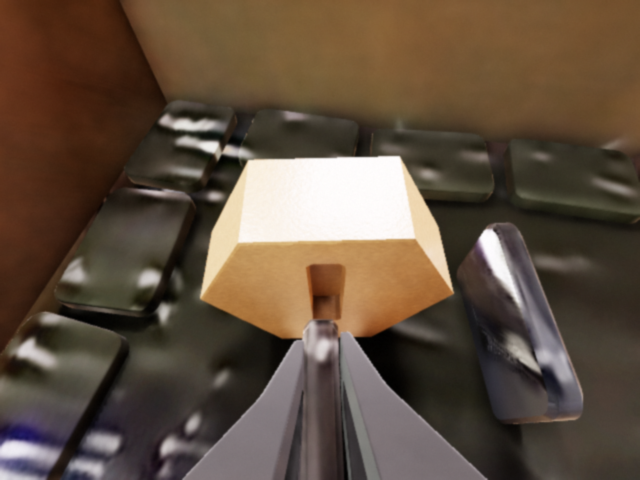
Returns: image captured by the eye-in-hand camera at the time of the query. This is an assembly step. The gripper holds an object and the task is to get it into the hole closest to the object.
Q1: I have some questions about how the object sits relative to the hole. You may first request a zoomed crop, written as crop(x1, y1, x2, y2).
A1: crop(110, 140, 450, 480)
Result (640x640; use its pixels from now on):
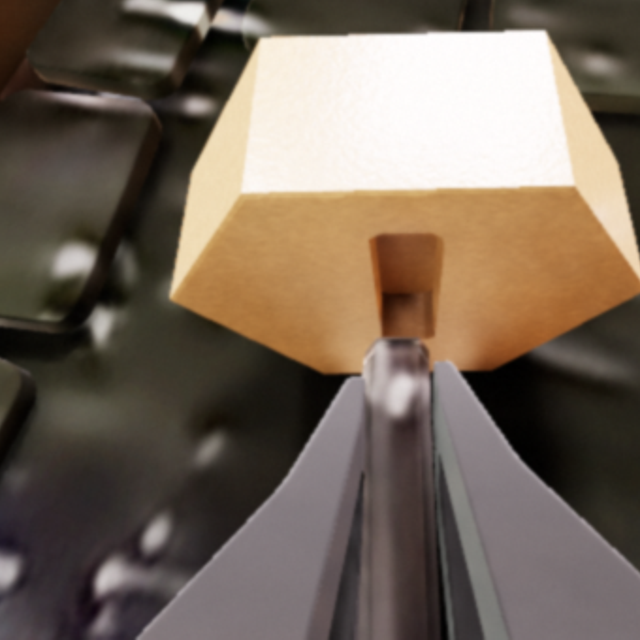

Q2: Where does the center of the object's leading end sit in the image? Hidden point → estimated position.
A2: (399, 356)

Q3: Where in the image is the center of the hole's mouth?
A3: (407, 296)

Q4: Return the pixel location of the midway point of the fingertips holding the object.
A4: (400, 394)

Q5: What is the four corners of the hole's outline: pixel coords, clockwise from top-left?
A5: (368, 234), (447, 232), (434, 339), (381, 340)

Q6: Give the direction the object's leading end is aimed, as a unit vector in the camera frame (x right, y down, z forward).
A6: [-0.02, -0.91, 0.41]

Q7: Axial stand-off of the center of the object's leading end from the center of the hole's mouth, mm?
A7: 12.4 mm

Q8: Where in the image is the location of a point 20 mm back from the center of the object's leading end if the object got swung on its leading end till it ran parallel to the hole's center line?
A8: (401, 455)

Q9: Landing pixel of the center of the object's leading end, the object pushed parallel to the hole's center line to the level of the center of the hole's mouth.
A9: (398, 301)

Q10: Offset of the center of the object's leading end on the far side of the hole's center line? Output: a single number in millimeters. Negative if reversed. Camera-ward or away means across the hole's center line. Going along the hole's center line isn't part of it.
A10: 2.8

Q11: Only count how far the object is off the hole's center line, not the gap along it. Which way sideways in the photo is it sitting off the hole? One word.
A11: left

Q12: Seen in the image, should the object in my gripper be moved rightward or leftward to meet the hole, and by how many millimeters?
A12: Rightward, 2.2 mm

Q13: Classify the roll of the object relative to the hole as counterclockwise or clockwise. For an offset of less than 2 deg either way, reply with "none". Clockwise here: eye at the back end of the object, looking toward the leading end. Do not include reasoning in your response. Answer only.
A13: none

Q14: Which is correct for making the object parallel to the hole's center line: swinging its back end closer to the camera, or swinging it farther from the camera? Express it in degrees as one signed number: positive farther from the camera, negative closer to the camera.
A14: -6.5

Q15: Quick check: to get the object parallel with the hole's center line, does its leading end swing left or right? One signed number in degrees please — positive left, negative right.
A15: 0.0

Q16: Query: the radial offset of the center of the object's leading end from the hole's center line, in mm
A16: 3.5
